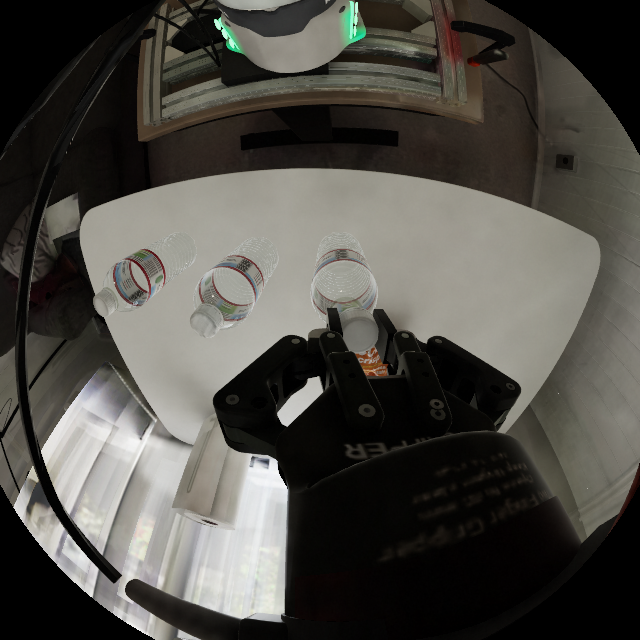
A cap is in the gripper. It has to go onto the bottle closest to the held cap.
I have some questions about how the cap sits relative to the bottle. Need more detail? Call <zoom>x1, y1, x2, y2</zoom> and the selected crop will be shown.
<zoom>300, 220, 430, 350</zoom>
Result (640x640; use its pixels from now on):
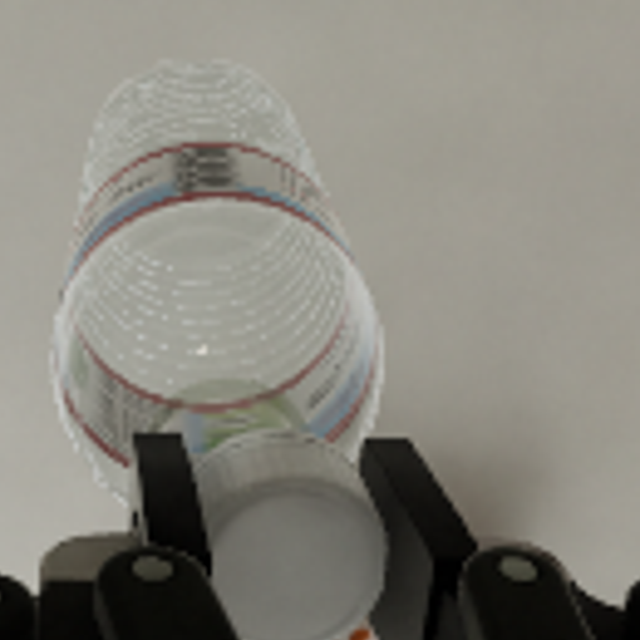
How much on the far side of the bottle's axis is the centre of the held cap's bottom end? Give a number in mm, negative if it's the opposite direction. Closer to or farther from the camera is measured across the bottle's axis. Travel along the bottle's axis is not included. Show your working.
Leading end at x=271, y=521, bottle at x=227, y=460
Gap along the axis ≈ 34.3 mm
Pushed straight on, it lands at x=255, y=404
Its miss has a component of 52.4 px toward the camera
Scale that way ≈ 5.24 px/mm
Offset = 52.4 / 5.24 = 10.0 mm
Answer: -10.0
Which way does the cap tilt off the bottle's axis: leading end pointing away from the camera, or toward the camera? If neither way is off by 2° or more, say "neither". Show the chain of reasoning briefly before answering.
Leading end at x=271, y=521
10 mm back along its center line: x=282, y=555
If it were straight, that would be at x=276, y=562
The difference has a component of 5.9 px toward the camera
At about 6.11 px/mm, that's 5.9 / 6.11 = 1.0 mm
Its rear end leans asin(1.0 / 10) = 6° that way, so its leading end points away from the camera
Answer: away
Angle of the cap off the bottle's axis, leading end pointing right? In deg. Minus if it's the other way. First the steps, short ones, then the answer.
Leading end at x=271, y=521
10 mm back along its center line: x=282, y=555
If it were straight, that would be at x=276, y=562
The difference has a component of 6.3 px right
At about 7.51 px/mm, that's 6.3 / 7.51 = 0.8 mm
Its rear end leans asin(0.8 / 10) = 5° that way, so its leading end points left
Answer: -5
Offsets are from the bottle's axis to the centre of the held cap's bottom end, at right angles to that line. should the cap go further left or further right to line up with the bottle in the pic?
further left
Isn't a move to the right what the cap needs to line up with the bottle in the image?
No
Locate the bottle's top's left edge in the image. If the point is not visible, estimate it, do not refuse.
x=139, y=470
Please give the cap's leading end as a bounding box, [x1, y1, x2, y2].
[171, 428, 368, 607]
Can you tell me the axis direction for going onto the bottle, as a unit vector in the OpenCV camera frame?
[0.05, -0.53, 0.84]
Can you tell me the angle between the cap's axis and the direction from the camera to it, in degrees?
29
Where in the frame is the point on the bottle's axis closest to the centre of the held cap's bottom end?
x=237, y=582
